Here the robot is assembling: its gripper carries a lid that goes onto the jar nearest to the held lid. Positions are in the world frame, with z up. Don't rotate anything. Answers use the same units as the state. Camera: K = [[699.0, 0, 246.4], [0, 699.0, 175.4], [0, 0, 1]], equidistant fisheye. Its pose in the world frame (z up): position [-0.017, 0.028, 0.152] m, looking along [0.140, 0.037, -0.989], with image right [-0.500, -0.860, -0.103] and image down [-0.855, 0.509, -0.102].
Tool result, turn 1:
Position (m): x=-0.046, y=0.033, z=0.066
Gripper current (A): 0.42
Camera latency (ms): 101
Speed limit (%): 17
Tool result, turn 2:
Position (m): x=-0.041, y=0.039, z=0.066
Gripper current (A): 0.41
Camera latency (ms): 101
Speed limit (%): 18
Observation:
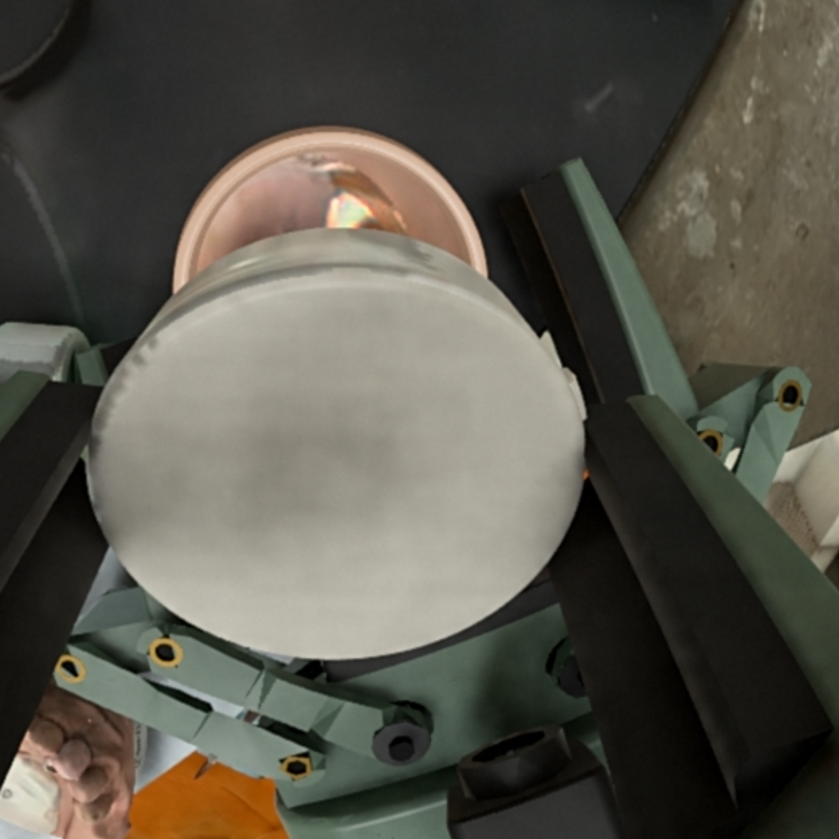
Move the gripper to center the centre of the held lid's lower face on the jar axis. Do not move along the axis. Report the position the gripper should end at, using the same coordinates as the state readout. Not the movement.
x=-0.026, y=0.031, z=0.066
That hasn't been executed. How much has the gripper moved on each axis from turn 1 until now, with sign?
x=0.005, y=0.006, z=0.000
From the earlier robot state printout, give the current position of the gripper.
x=-0.041, y=0.039, z=0.066
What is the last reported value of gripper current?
0.41 A
